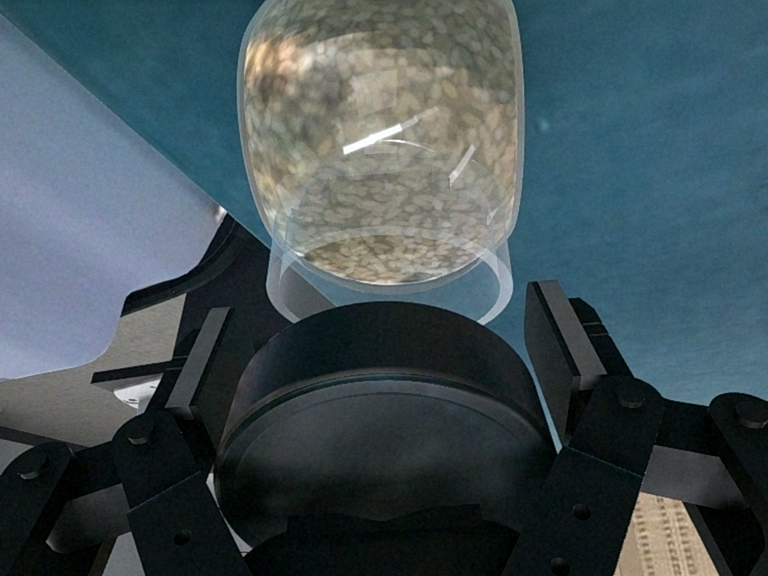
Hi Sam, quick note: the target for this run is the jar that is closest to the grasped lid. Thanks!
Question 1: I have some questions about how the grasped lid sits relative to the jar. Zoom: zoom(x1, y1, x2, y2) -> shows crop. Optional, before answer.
zoom(200, 140, 620, 560)
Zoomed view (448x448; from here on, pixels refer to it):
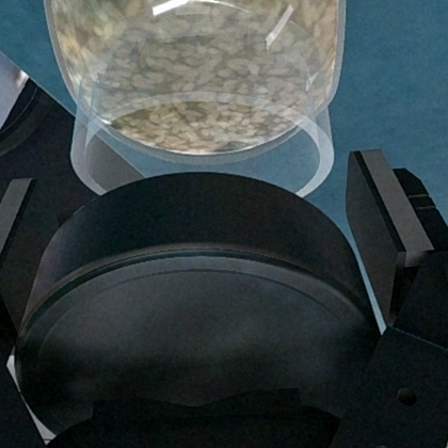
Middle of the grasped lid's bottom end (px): (198, 300)
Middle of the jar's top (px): (202, 168)
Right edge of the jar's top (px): (332, 169)
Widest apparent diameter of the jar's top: 262 px
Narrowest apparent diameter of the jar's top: 127 px
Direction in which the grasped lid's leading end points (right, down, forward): [0.00, -0.55, 0.84]
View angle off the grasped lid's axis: 47.6°
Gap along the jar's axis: 31.3 mm
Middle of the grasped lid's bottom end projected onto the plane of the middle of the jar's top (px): (199, 167)
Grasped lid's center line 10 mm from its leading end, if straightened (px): (198, 351)

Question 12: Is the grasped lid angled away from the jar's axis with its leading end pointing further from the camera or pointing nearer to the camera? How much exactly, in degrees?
Further, 27.5°

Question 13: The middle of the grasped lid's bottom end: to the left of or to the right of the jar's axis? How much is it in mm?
Left, 0.5 mm
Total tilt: 27.5°
